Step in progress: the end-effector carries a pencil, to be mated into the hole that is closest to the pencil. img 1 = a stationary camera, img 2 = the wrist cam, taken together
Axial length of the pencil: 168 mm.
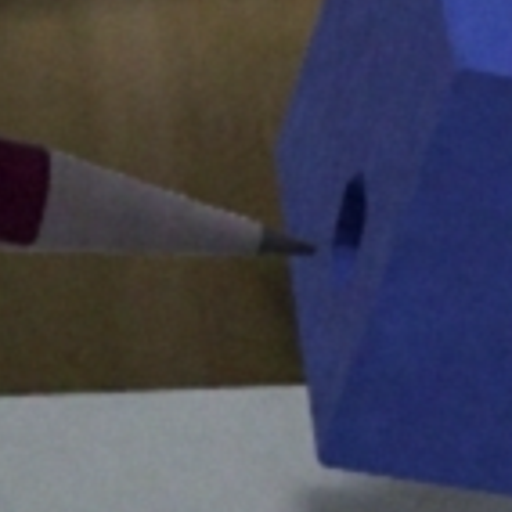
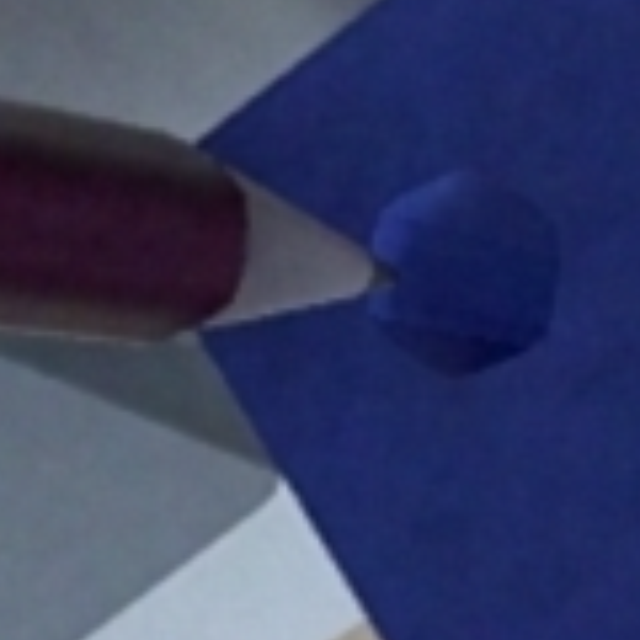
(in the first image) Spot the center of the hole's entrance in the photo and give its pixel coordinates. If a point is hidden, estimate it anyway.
(348, 230)
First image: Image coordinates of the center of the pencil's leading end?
(314, 250)
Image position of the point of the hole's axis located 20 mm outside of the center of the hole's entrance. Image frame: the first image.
(87, 183)
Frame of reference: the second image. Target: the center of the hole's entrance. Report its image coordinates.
(462, 273)
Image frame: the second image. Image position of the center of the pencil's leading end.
(390, 276)
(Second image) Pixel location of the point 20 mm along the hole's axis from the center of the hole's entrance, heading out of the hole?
(259, 225)
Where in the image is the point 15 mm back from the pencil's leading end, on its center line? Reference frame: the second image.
(234, 251)
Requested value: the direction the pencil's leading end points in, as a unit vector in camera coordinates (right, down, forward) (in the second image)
[0.63, 0.11, 0.77]
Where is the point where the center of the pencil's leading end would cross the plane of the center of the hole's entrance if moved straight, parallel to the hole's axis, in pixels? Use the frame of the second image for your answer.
(414, 282)
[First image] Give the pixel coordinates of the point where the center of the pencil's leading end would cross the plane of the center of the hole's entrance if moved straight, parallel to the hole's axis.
(347, 256)
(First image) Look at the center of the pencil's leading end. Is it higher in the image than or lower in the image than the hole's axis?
lower
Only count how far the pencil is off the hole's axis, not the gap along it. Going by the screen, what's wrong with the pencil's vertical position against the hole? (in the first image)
It's low
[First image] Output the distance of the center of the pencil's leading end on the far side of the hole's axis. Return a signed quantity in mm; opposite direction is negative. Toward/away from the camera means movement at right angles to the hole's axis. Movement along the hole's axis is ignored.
-1.2
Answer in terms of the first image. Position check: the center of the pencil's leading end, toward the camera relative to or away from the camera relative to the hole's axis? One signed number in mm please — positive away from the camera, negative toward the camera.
-1.2
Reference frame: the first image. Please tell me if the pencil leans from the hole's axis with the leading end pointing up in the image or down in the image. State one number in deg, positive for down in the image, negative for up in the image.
0
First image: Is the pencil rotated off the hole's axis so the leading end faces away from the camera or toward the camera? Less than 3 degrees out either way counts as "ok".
ok
